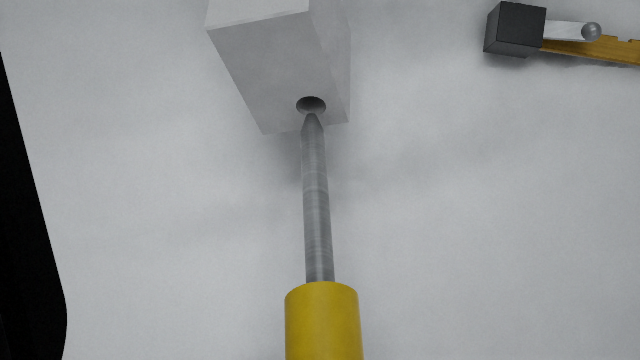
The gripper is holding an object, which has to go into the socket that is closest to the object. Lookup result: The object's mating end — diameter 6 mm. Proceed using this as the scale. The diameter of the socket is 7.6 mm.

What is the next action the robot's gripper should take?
Tilt the object's rear end 5° left and 4° farther from the camera, pivoting on its leading end. Move the object 1.6 mm closer to the camera. Then guide it straight in.
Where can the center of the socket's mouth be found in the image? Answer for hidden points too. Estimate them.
(311, 106)
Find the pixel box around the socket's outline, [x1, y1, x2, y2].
[295, 96, 326, 116]
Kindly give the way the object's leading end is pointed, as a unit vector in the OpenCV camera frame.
[-0.05, -0.78, 0.62]
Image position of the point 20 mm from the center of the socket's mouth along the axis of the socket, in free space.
(307, 171)
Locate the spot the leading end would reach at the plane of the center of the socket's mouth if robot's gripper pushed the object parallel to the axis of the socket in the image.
(311, 110)
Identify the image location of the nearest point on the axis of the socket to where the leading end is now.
(310, 111)
